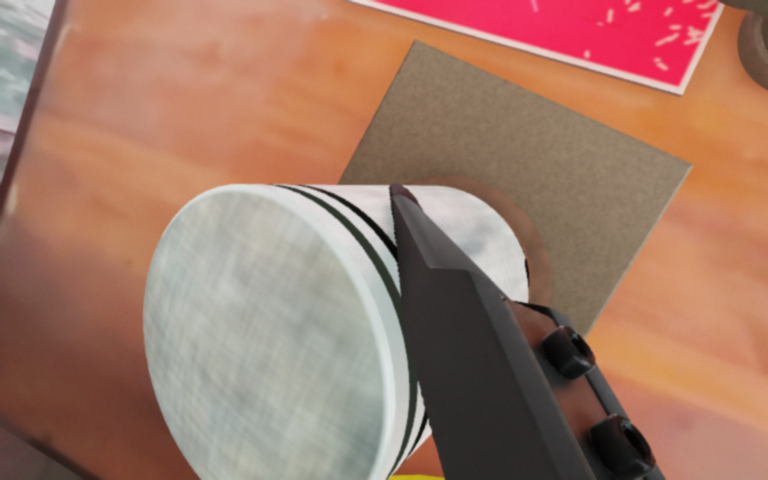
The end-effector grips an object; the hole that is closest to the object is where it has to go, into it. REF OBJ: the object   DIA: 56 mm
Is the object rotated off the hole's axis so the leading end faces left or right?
Right
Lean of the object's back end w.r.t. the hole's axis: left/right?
Left
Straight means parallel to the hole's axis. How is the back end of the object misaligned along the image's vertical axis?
Tilted down
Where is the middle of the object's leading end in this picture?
[431, 283]
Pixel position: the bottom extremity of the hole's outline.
[440, 369]
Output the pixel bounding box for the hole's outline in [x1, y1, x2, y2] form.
[356, 193, 531, 368]
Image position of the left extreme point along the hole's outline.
[356, 279]
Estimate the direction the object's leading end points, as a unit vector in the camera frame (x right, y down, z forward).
[0.53, -0.10, 0.84]
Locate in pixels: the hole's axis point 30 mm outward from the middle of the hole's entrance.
[423, 286]
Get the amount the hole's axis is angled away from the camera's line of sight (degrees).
9°
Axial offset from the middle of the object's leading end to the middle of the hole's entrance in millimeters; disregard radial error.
Unclear when looking along the axis: roughly 10 to 25 mm. A look from the side would settle it.
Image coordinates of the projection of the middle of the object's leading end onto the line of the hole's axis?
[431, 283]
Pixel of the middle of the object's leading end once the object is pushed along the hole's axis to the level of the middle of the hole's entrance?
[439, 280]
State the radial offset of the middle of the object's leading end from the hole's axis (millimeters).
0 mm
